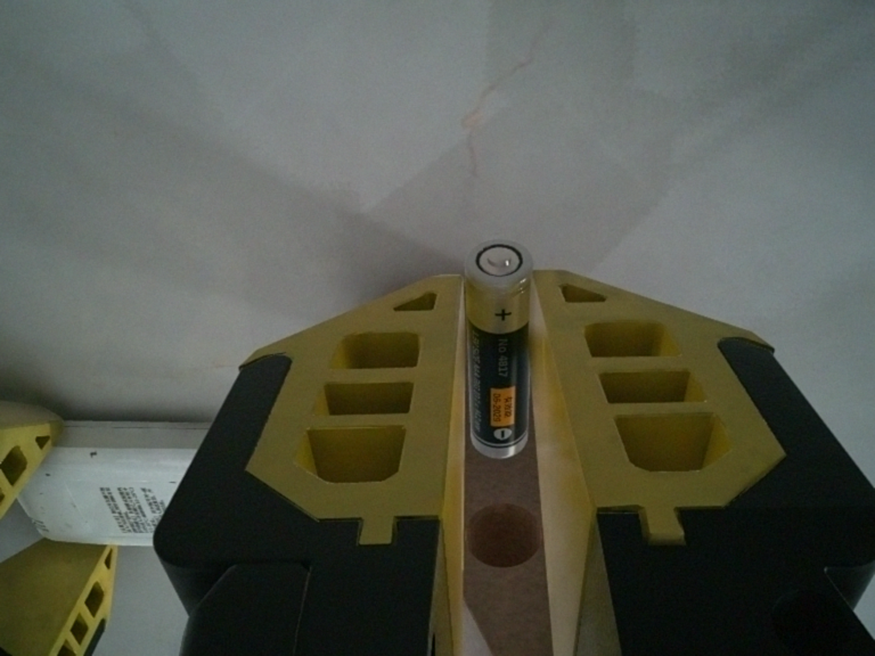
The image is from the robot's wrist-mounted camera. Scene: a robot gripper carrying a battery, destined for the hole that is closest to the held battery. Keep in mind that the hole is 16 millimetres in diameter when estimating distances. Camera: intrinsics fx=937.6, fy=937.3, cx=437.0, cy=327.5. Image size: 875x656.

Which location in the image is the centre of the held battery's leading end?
x=499, y=437
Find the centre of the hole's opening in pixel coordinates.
x=503, y=534
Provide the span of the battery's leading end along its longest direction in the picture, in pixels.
56
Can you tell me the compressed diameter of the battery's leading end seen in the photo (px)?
45
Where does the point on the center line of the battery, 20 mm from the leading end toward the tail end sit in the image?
x=499, y=365
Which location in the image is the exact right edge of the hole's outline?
x=541, y=533
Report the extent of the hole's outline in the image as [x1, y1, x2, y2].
[464, 503, 541, 567]
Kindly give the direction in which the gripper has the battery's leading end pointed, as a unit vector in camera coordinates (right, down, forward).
[0.05, 0.68, 0.73]
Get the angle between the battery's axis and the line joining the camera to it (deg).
36
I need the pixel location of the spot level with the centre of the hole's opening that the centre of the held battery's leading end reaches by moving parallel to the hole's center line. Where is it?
x=504, y=547
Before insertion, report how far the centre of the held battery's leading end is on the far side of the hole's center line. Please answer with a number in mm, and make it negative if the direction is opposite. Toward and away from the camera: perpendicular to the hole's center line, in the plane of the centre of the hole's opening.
-3.2
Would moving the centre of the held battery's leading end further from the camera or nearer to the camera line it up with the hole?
Further
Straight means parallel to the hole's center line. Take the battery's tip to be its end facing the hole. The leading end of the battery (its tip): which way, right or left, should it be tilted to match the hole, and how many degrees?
Right, 2°
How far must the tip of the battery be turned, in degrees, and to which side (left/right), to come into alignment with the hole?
2 degrees, right
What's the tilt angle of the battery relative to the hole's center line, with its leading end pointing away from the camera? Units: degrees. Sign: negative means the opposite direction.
5
